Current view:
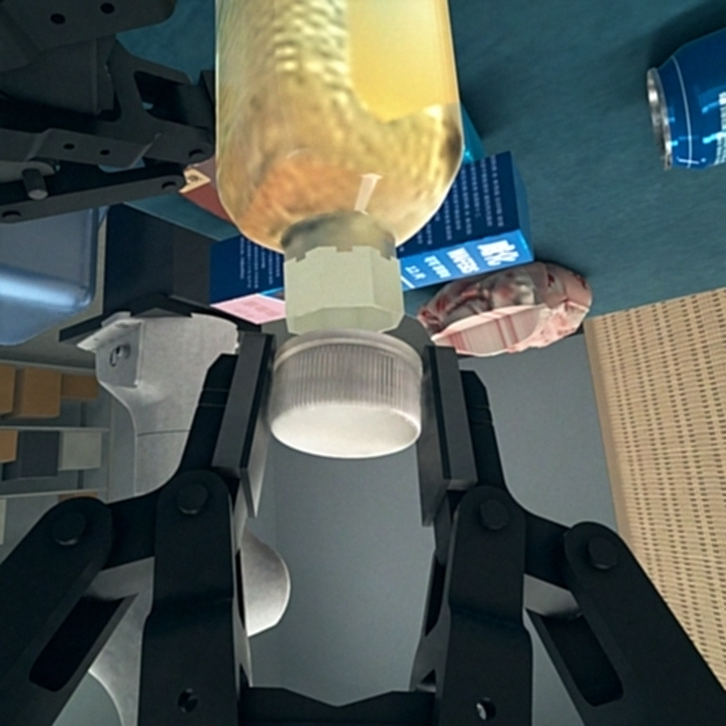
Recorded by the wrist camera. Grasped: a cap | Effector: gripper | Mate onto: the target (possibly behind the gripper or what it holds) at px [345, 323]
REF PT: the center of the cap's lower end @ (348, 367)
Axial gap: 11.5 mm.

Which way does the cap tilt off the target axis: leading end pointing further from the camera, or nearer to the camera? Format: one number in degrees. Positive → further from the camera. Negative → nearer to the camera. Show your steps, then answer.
Leading end at (348, 367)
10 mm back along its center line: (346, 403)
If it were straight, that would be at (350, 406)
The difference has a component of 1.6 px nearer to the camera
At about 0.54 px/mm, that's 1.6 / 0.54 = 3.0 mm
Its tail end leans asin(3.0 / 10) = 17° that way, so its leading end points further from the camera
So: 17
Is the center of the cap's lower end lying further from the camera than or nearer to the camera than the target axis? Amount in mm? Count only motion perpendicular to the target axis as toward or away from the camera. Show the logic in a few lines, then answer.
Leading end at (348, 367), target at (345, 323)
Gap along the axis ≈ 11.5 mm
Pushed straight on, it lands at (345, 323)
Its miss has a component of 0.4 px nearer to the camera
Scale that way ≈ 1.14 px/mm
Offset = 0.4 / 1.14 = 0.4 mm
So: 0.4 mm nearer
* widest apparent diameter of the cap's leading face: 148 px
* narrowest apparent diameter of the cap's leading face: 71 px
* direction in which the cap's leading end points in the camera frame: [0.02, -0.87, 0.49]
